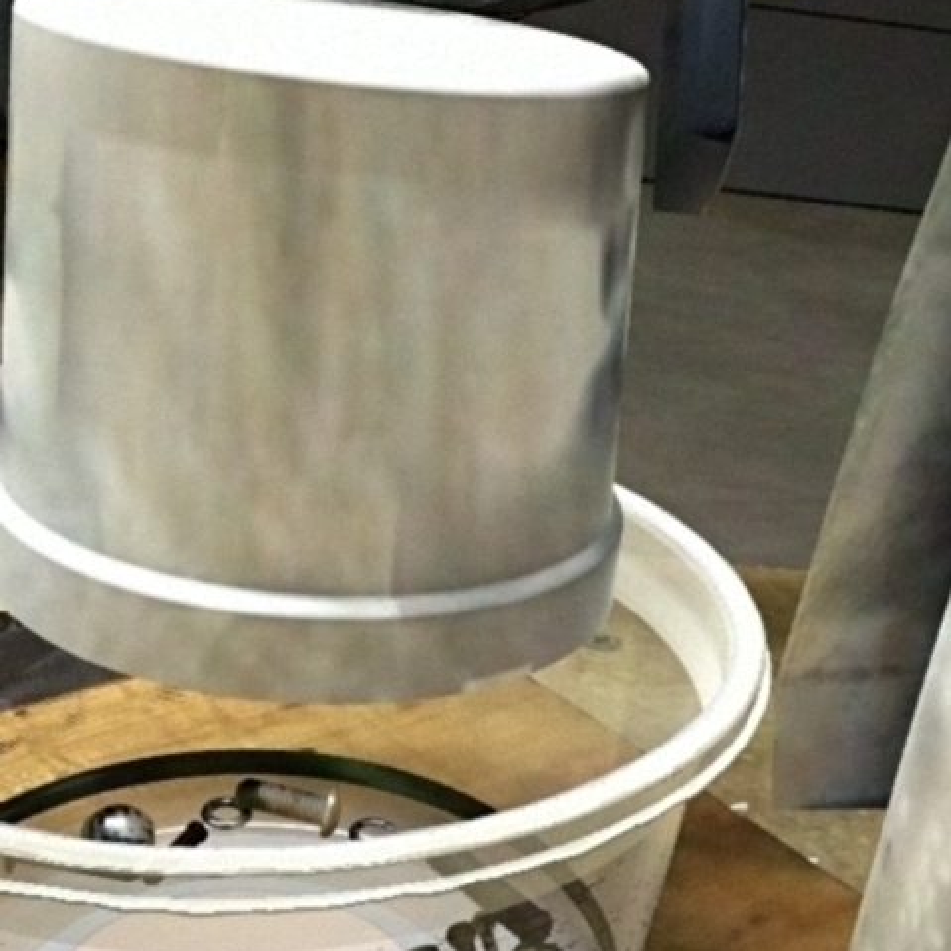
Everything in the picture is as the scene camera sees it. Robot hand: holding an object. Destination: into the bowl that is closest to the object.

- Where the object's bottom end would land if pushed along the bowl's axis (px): [309, 575]

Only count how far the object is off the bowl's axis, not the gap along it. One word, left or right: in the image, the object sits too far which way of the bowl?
right

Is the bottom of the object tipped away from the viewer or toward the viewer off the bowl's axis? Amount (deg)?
Toward, 2 degrees
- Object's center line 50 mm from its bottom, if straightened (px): [338, 120]
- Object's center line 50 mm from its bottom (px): [340, 117]
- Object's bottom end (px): [310, 555]
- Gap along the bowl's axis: 2 mm
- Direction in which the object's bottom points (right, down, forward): [-0.13, 0.92, 0.36]
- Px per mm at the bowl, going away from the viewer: 3.9
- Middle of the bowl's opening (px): [265, 574]
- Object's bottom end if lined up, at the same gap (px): [266, 555]
